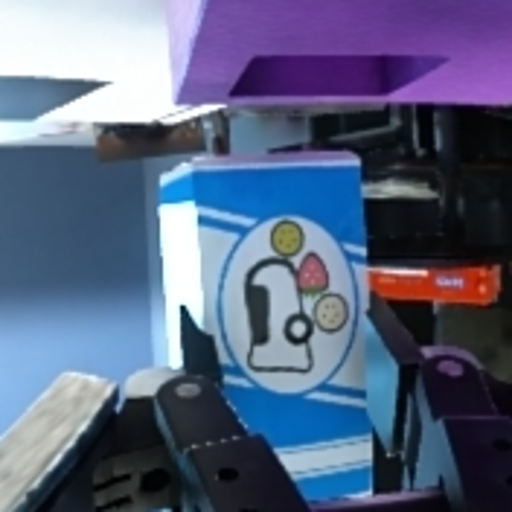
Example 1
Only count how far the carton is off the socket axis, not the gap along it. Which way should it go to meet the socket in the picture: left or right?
Right
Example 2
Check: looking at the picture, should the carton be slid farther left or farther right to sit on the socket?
Farther right
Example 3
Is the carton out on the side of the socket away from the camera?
Yes
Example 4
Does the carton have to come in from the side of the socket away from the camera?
Yes
